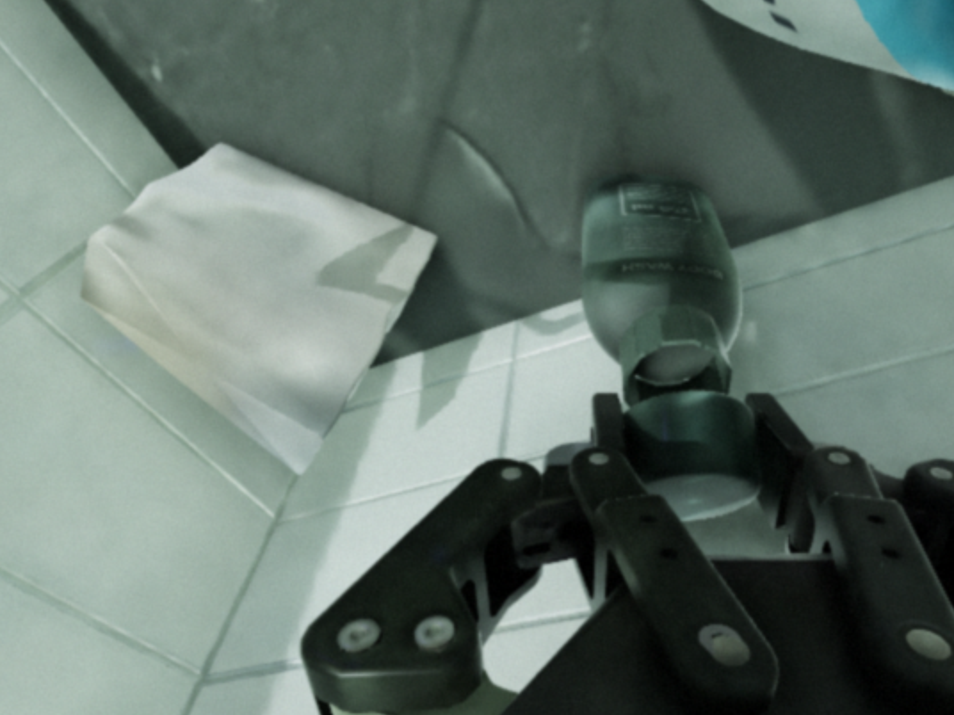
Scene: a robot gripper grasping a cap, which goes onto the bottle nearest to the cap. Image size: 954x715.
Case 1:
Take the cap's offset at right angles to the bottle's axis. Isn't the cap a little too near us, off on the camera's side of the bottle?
Yes

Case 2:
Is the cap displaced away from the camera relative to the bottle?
No

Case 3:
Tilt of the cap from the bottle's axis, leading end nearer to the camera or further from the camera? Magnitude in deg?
Nearer, 18.4°

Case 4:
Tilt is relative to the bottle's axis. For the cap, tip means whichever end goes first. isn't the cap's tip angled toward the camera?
yes

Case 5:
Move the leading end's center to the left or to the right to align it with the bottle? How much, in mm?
Right, 0.3 mm

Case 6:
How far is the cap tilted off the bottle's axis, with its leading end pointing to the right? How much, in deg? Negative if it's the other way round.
4.4

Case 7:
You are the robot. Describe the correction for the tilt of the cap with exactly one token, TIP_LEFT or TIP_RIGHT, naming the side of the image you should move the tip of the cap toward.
TIP_LEFT

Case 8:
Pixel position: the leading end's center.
(682, 422)

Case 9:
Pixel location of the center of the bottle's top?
(676, 385)

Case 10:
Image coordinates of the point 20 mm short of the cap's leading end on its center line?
(689, 487)

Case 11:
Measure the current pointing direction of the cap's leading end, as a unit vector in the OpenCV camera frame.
[0.00, -0.90, 0.43]

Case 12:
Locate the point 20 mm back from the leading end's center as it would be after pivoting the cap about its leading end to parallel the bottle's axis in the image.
(692, 473)

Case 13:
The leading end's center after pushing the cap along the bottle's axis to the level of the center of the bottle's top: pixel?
(674, 381)

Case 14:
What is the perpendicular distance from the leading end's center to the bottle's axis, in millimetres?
1.8 mm
